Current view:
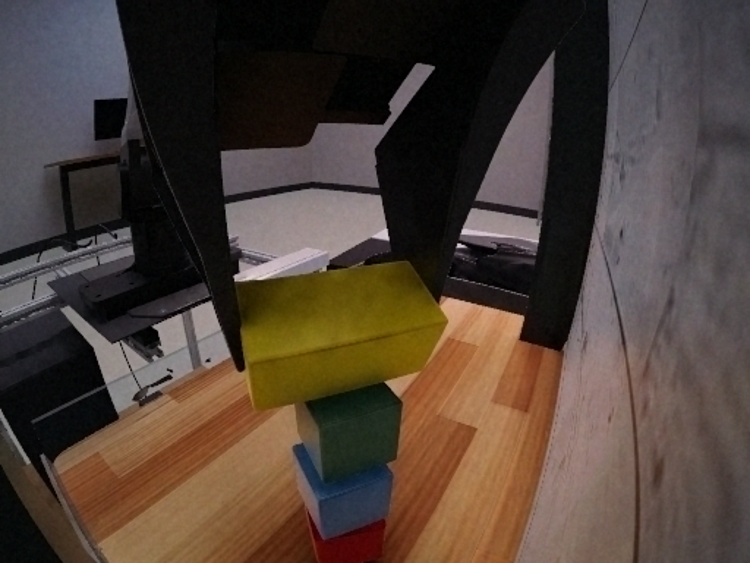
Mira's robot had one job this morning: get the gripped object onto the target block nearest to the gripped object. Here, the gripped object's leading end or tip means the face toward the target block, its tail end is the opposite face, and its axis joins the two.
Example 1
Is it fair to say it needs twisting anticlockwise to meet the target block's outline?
Yes
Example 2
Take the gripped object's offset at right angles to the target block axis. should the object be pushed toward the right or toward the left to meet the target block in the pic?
toward the right
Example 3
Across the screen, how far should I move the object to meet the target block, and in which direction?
5 mm to the right
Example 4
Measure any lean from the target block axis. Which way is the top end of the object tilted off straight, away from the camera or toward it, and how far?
Toward the camera, 22 degrees
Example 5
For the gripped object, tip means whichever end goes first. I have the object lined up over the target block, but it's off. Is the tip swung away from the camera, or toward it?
Away from the camera.
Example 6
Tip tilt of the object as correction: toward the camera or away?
As correction, the tip should be tilted 22° toward the camera.
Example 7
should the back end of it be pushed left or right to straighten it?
left
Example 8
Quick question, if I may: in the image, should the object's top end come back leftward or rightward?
It should come back 8° leftward.
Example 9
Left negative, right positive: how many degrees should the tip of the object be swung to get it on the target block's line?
8°
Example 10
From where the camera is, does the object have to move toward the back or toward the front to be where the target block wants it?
front
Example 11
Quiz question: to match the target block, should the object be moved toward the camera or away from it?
Toward it
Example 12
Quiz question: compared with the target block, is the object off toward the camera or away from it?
Away from it
